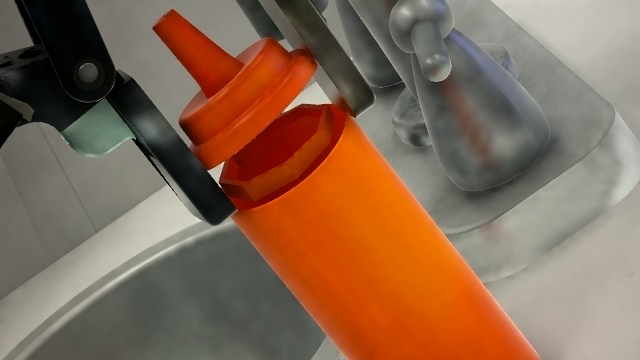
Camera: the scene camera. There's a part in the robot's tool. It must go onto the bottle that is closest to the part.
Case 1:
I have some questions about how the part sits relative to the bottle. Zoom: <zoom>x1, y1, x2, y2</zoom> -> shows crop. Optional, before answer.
<zoom>150, 0, 420, 270</zoom>
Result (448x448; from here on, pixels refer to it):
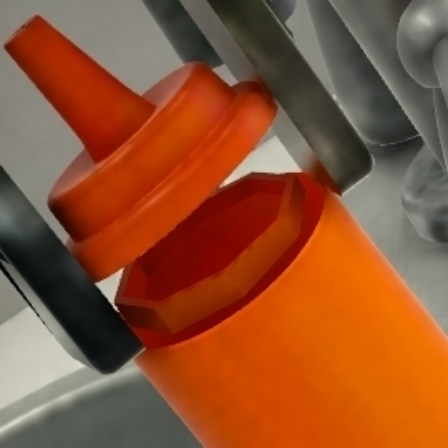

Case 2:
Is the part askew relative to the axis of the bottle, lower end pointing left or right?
Right

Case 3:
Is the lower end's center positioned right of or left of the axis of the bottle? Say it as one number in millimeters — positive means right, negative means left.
+1.0

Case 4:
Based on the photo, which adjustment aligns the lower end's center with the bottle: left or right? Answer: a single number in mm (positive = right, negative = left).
-1.0

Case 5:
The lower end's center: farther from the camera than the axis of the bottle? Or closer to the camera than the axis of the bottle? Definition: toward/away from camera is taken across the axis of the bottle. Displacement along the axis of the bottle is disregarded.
Closer

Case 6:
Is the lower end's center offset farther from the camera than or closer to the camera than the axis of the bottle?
Closer

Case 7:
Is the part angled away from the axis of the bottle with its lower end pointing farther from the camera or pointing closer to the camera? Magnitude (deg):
Closer, 11.4 degrees

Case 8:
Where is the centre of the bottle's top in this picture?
(203, 239)

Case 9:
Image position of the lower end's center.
(182, 197)

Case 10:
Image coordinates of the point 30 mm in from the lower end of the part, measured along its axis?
(33, 25)

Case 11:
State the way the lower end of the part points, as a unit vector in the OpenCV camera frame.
[0.65, 0.74, 0.19]

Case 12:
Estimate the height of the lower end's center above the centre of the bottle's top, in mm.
7.9 mm

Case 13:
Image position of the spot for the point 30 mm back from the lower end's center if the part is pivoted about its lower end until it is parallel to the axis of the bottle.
(57, 17)

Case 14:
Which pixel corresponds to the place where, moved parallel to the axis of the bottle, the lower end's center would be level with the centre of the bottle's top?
(215, 242)
